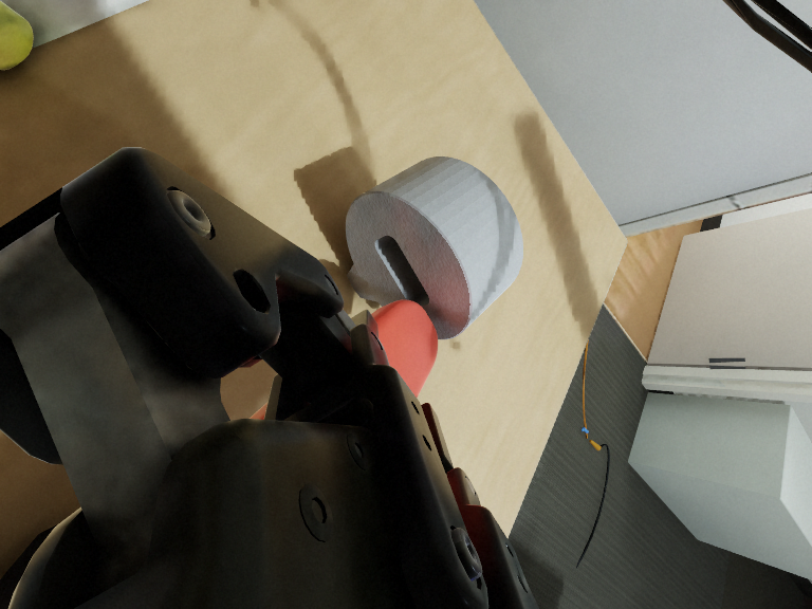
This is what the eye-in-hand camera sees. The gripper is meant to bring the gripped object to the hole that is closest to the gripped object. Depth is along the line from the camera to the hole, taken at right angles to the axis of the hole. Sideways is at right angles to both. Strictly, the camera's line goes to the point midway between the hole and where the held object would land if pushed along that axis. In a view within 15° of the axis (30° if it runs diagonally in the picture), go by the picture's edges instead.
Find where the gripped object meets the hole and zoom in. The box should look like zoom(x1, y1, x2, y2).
zoom(280, 160, 520, 400)
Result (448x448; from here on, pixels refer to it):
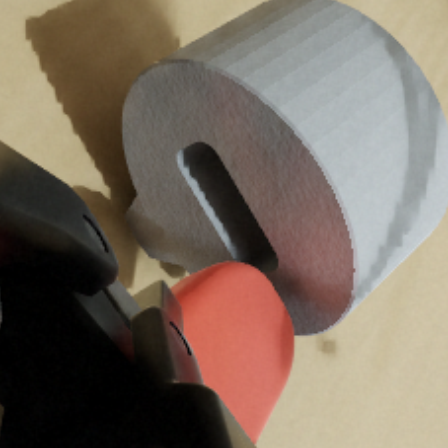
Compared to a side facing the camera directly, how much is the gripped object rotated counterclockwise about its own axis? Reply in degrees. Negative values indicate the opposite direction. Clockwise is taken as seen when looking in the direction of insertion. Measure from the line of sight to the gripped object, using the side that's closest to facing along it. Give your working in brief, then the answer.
Across its leading end, its midline runs from [238, 271] to [274, 330]
Square to the camera, that would run from [229, 279] to [285, 323]
So it's rolled about 26° clockwise
Answer: -26
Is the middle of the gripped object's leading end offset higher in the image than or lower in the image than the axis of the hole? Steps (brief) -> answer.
Leading end at [257, 301], hole at [227, 210]
Gap along the axis ≈ 7.6 mm
Pushed straight in, it lands at [276, 284]
Its miss has a component of 88.4 px down in the image
Scale that way ≈ 3.84 px/mm
Offset = 88.4 / 3.84 = 23.0 mm
Answer: Lower
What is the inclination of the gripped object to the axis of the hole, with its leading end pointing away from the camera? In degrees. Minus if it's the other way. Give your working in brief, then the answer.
If it were straight, the gripped object would be seen about 60° from end-on
It's seen about 39° from end-on
Its back end leans 60 - 39 = 21° closer to the camera, so its leading end points farther from the camera
Answer: 21
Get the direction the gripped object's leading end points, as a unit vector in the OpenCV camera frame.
[0.42, -0.46, 0.78]
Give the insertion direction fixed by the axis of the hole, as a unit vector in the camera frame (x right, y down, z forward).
[0.67, -0.55, 0.50]
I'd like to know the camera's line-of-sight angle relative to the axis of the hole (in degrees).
58°
